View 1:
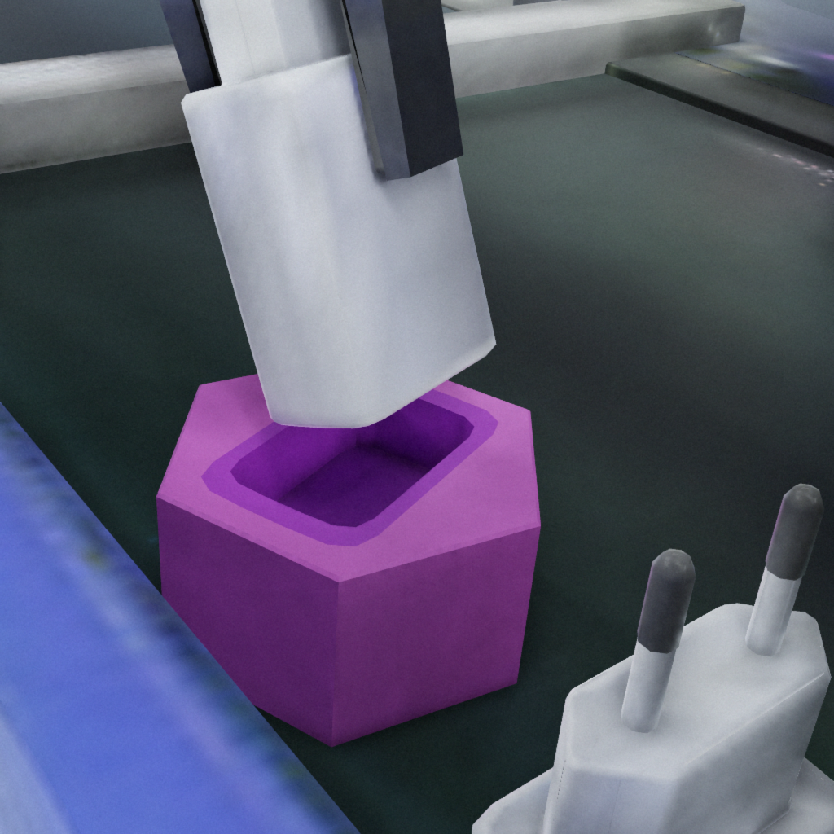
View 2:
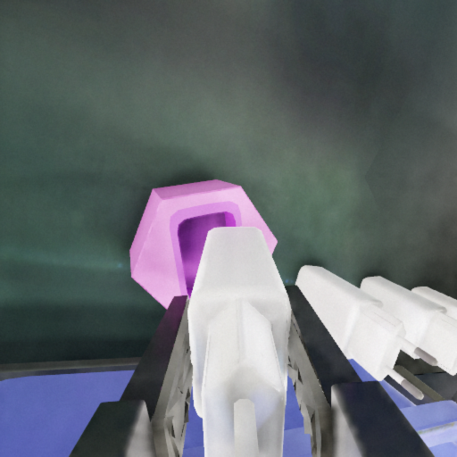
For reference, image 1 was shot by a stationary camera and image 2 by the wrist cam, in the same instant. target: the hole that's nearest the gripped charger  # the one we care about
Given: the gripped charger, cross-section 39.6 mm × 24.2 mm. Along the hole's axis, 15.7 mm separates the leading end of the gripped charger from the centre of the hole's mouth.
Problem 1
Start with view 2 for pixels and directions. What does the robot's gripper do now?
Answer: Swing the gripped charger's rear end 21° to the right, pivoting on its leading end. Roll it 5° anticlockwise, as seen from its rear end. Shift the gripped charger 6.1 mm to the left. Then guide it straight in.
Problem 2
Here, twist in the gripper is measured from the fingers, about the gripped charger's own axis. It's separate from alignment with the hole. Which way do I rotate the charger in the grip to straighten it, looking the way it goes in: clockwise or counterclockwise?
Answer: counterclockwise
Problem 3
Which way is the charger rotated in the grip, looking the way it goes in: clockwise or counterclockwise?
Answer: clockwise
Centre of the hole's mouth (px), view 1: [357, 448]
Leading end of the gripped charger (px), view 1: [387, 385]
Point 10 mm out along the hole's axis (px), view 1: [359, 400]
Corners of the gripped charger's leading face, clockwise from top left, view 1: [259, 427], [404, 346], [507, 345], [367, 433]
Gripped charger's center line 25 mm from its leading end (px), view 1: [352, 244]
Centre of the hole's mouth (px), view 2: [211, 257]
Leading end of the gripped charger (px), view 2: [235, 268]
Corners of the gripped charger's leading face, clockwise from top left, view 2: [206, 226], [263, 225], [261, 307], [209, 308]
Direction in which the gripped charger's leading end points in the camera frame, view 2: [0.00, -0.28, 0.96]
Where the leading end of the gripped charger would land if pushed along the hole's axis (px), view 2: [223, 256]
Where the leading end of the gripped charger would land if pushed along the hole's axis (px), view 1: [382, 461]
